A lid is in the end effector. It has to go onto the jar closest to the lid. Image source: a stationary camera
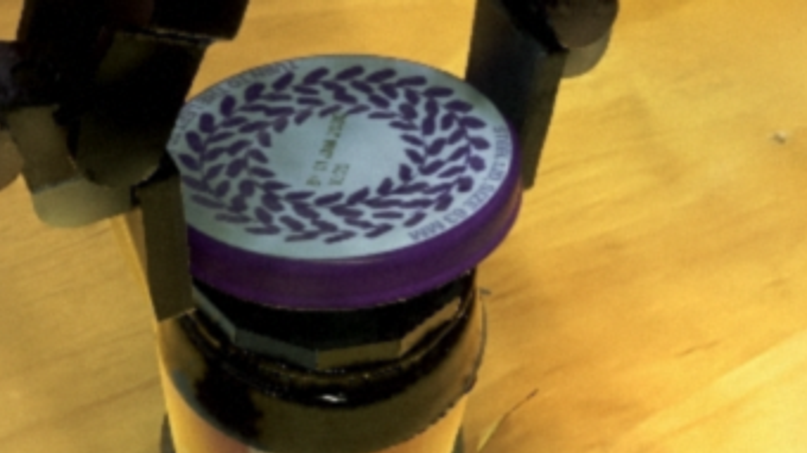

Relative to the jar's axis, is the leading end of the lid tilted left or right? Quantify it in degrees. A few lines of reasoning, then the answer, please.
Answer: Leading end at (340, 188)
10 mm back along its center line: (335, 141)
If it were straight, that would be at (343, 151)
The difference has a component of 8.1 px left
At about 5.83 px/mm, that's 8.1 / 5.83 = 1.4 mm
Its tail end leans asin(1.4 / 10) = 8° that way, so its leading end points right
So: 8° right

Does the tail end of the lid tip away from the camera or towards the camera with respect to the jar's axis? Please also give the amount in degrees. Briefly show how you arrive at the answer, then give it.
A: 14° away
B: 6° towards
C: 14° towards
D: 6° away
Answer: Leading end at (340, 188)
10 mm back along its center line: (335, 141)
If it were straight, that would be at (343, 151)
The difference has a component of 10.5 px away from the camera
At about 4.35 px/mm, that's 10.5 / 4.35 = 2.4 mm
Its tail end leans asin(2.4 / 10) = 14° that way, so its leading end points towards the camera
So: A

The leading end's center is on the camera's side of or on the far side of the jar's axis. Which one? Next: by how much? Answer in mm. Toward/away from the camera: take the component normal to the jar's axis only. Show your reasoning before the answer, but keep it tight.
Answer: Leading end at (340, 188), jar at (328, 220)
Gap along the axis ≈ 15.6 mm
Pushed straight on, it lands at (337, 239)
Its miss has a component of 18.2 px towards the camera
Scale that way ≈ 4.11 px/mm
Offset = 18.2 / 4.11 = 4.4 mm
So: 4.4 mm to the camera's side
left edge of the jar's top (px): (169, 207)
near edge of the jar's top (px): (320, 351)
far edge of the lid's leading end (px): (352, 90)
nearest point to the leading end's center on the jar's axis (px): (331, 168)
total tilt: 16°
